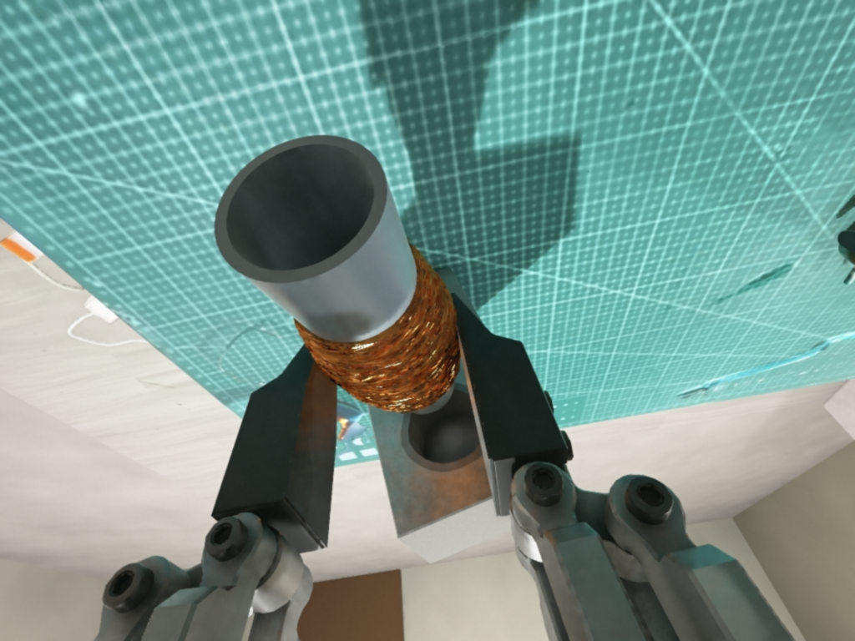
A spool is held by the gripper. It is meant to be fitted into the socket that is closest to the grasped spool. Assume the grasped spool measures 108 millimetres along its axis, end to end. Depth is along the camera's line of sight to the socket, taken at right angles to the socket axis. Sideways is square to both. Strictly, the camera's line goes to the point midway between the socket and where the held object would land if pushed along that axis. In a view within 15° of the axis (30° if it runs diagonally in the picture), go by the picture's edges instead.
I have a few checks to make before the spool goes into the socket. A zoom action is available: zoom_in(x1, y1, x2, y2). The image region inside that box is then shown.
zoom_in(180, 120, 590, 530)
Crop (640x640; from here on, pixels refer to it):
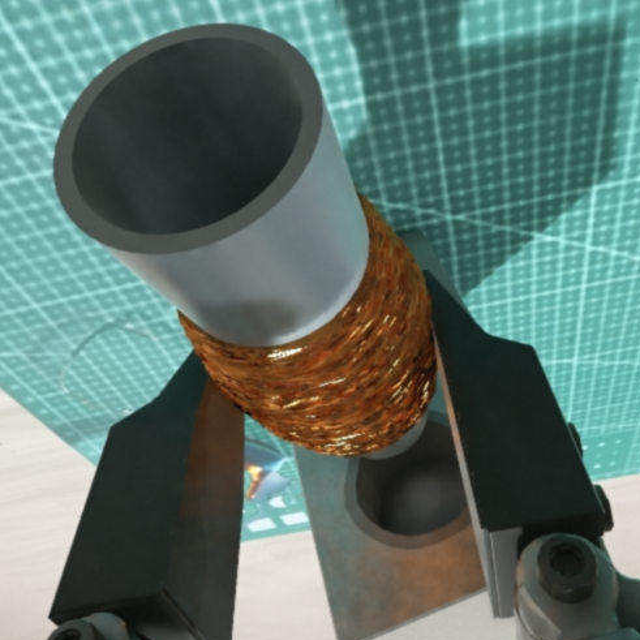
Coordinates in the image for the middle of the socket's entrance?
(414, 474)
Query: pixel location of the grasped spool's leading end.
(379, 409)
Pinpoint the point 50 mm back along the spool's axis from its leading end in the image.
(335, 344)
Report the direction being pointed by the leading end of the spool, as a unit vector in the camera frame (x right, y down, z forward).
[0.14, 0.38, 0.91]
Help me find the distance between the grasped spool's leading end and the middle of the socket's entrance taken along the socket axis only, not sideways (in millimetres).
6 mm
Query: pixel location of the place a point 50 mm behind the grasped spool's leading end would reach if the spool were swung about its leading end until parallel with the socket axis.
(315, 273)
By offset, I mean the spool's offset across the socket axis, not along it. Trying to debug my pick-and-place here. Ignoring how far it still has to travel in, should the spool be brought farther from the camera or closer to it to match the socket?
Closer
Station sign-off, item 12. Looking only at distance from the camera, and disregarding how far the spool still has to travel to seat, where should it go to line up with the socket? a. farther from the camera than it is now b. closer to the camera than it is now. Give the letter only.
b
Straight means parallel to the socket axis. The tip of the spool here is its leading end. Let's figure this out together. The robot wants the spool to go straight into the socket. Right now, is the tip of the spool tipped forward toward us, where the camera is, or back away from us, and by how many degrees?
Back away from us, 19 degrees.
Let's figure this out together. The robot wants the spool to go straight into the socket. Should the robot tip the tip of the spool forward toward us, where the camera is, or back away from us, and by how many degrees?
Forward toward us, 19 degrees.
